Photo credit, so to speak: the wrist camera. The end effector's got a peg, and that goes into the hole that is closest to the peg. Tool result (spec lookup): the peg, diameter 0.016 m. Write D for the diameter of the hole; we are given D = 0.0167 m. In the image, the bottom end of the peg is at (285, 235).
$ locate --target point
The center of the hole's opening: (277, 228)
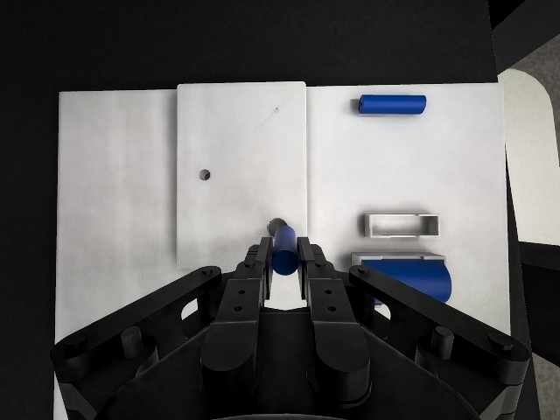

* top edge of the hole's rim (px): (277, 218)
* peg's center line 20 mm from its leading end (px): (285, 244)
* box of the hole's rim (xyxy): [266, 218, 287, 239]
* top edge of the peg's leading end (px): (285, 225)
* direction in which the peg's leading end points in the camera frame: [0.03, -0.23, 0.97]
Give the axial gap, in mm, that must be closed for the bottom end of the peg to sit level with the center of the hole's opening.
Unclear when looking along the axis: about 0 to 21 mm. A side view would help.
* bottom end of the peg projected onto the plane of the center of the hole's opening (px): (285, 234)
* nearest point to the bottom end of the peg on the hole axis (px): (276, 229)
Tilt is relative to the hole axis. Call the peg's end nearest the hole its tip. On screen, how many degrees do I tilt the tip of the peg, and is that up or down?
15°, down
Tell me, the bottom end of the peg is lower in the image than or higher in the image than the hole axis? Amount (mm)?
4.9 mm lower
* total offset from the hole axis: 8.2 mm
